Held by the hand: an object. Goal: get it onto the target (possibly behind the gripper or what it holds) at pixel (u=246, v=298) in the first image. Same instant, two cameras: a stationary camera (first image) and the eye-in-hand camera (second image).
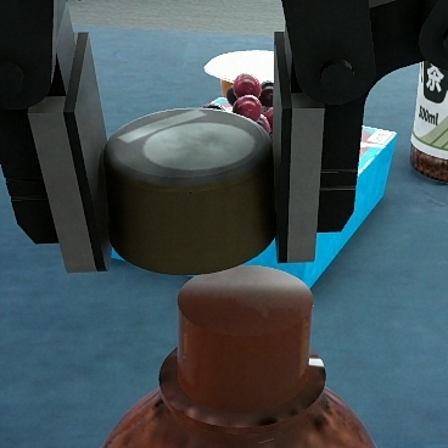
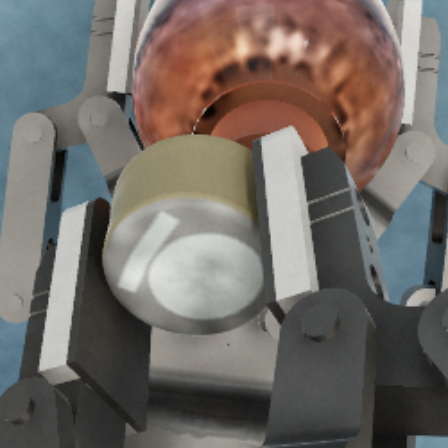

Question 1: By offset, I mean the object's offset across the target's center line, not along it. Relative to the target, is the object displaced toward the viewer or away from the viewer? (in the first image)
Away from the viewer
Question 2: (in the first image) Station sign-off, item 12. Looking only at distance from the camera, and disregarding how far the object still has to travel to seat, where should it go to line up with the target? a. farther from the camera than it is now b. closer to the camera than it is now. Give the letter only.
b
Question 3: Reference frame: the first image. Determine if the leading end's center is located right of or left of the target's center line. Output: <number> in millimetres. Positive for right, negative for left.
-10
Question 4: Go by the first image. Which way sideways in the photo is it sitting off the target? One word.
left
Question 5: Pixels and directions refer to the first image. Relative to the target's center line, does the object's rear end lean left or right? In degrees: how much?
left, 3°
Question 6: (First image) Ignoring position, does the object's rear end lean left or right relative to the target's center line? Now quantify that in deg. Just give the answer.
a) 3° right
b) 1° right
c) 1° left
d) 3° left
d
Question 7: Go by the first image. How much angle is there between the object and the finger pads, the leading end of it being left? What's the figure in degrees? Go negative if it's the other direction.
0
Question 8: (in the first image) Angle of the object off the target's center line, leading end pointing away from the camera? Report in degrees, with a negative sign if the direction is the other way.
6
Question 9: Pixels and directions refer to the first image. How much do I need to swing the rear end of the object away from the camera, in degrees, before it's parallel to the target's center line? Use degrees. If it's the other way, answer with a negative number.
6
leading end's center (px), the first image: (194, 227)
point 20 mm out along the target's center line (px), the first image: (249, 201)
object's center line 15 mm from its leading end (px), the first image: (189, 156)
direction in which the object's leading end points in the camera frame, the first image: [-0.05, 0.85, 0.53]
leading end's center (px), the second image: (200, 209)
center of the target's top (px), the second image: (267, 194)
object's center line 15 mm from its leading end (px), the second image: (192, 262)
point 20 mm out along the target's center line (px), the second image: (265, 249)
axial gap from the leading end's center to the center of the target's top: 11 mm
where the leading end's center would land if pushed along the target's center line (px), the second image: (204, 180)
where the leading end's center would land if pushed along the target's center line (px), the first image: (194, 278)
